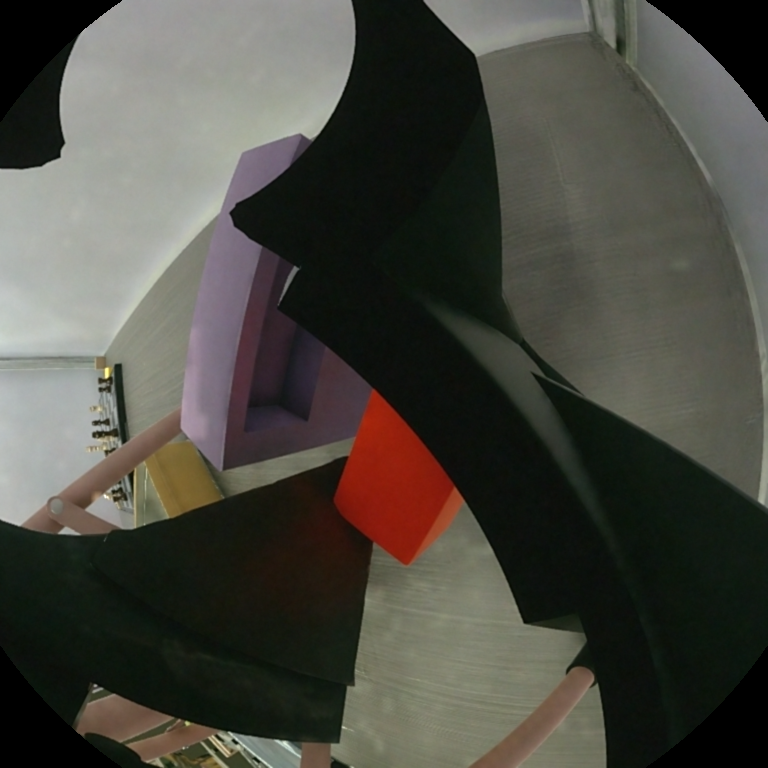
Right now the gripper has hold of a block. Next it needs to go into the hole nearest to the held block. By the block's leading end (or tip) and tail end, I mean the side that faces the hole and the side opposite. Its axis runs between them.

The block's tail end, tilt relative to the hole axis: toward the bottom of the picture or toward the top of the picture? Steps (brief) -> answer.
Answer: Leading end at [387, 420]
10 mm back along its center line: [417, 439]
If it were straight, that would be at [419, 436]
The difference has a component of 4.1 px toward the bottom of the picture
At about 4.01 px/mm, that's 4.1 / 4.01 = 1.0 mm
Its tail end leans asin(1.0 / 10) = 6° that way, so its leading end points toward the top of the picture
Answer: down

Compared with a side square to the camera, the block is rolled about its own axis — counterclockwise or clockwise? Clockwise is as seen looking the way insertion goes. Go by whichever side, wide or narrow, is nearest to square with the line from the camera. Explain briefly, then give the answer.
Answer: Across its leading end, its midline runs from [358, 493] to [421, 330]
Square to the camera, that would run from [337, 498] to [435, 342]
So it's rolled about 24° counterclockwise
Answer: counterclockwise

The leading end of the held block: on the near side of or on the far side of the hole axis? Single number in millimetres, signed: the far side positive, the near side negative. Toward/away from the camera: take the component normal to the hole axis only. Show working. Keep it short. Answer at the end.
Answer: Leading end at [387, 420], hole at [295, 345]
Gap along the axis ≈ 29.9 mm
Pushed straight in, it lands at [308, 382]
Its miss has a component of 27.8 px to the far side
Scale that way ≈ 2.3 px/mm
Offset = 27.8 / 2.3 = 12.1 mm
Answer: 12.1

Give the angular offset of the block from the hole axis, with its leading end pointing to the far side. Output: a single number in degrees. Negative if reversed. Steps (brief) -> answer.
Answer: If it were straight, the block would be seen about 64° from end-on
It's seen about 64° from end-on
Its tail end leans 64 - 64 = 0°
Answer: 0

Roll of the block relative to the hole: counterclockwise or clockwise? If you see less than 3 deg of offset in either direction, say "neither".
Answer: neither
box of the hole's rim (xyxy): [243, 245, 346, 433]
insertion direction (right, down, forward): [-0.81, -0.34, 0.48]
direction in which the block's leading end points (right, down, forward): [-0.76, -0.43, 0.49]
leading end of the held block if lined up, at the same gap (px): [379, 380]
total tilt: 6 deg
